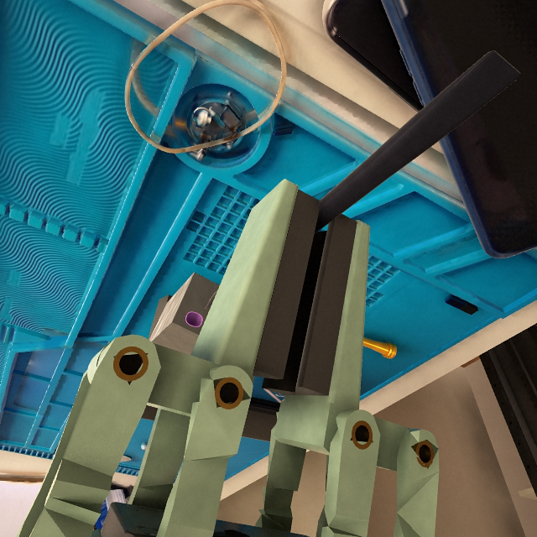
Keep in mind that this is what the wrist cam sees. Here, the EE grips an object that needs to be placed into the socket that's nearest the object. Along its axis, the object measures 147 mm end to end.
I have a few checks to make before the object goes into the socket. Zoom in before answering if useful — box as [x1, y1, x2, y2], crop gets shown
[140, 280, 240, 380]
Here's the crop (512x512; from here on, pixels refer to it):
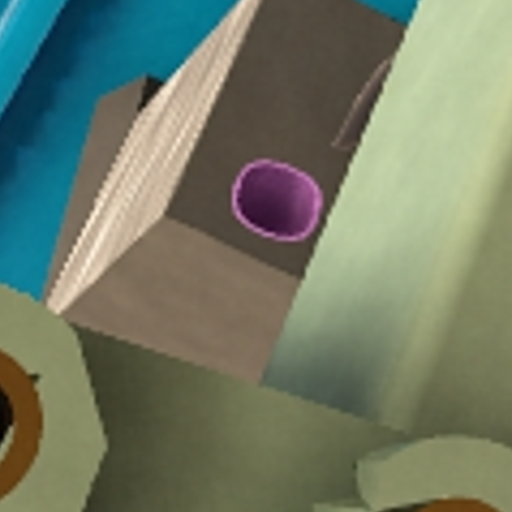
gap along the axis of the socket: 31 mm
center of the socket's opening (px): x=277, y=200
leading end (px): x=336, y=148
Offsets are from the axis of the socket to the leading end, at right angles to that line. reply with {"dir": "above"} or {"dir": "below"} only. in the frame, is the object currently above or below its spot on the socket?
{"dir": "below"}
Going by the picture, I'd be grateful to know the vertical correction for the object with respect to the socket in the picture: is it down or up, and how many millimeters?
Up, 5 mm
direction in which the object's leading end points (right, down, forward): [-0.48, 0.37, 0.79]
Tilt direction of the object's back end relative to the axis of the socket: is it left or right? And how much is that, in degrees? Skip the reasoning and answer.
0 degrees
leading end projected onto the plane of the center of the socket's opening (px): x=226, y=241
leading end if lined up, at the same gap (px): x=390, y=104
